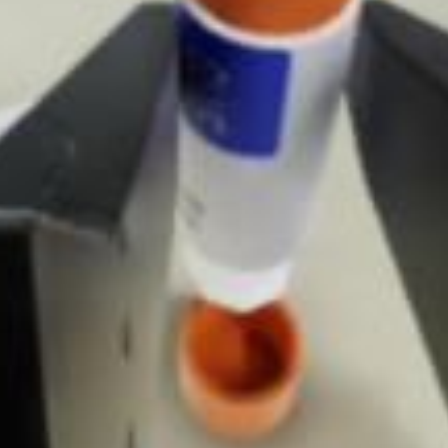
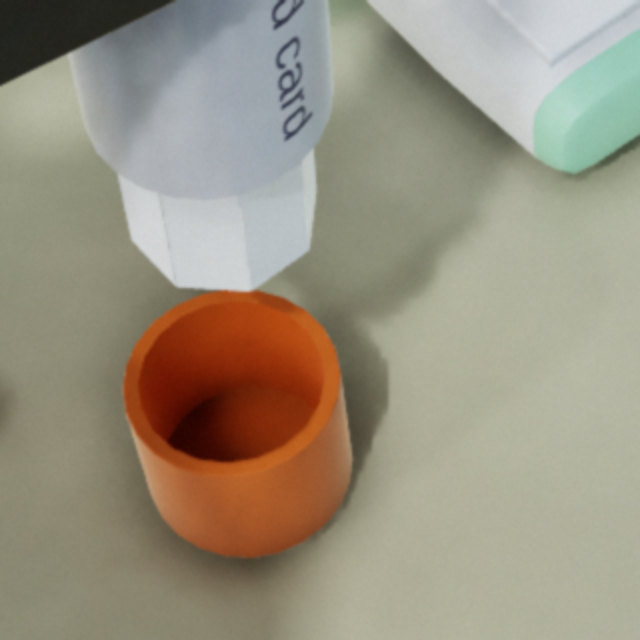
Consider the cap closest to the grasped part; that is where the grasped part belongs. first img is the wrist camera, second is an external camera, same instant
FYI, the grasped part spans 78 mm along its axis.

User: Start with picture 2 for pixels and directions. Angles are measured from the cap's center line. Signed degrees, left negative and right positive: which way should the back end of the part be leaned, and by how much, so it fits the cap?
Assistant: -2°
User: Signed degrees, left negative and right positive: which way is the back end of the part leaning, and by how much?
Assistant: +2°
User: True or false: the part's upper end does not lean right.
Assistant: false
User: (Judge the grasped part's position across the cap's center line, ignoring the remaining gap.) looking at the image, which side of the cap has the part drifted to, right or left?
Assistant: right
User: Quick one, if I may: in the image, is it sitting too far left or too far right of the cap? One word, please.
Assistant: right
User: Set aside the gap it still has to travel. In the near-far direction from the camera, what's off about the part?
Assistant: It's too far from the camera.
